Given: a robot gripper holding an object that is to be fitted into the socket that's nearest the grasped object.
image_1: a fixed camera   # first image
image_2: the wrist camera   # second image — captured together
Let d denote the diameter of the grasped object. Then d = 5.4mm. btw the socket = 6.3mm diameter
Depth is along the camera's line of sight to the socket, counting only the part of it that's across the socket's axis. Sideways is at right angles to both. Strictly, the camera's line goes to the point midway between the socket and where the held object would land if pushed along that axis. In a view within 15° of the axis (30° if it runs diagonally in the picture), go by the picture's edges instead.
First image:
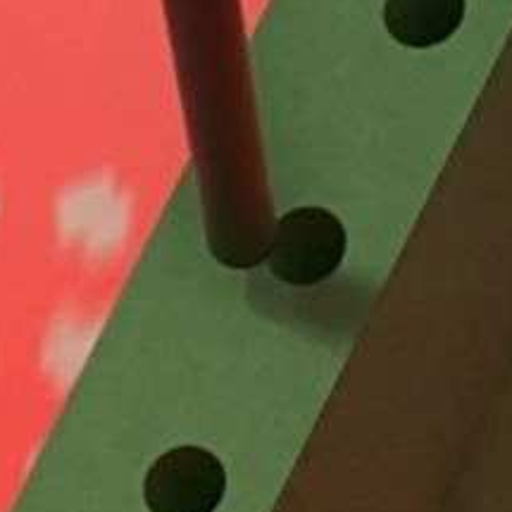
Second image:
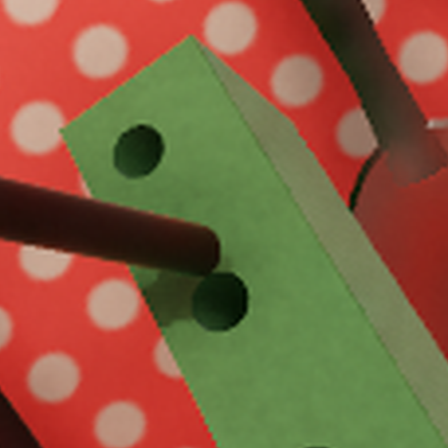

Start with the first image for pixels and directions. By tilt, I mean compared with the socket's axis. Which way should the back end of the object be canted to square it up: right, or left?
It should be canted left.

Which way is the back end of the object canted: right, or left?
It's canted right.

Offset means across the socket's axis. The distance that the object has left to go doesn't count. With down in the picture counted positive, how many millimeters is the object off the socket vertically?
1.3 mm

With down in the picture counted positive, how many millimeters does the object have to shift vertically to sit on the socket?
-1.3 mm

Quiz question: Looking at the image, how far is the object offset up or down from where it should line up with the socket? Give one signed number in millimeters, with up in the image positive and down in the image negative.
-1.3 mm

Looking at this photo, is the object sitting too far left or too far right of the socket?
It's sitting too far left.

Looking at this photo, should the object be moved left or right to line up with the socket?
It should be moved right.

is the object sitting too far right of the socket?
no
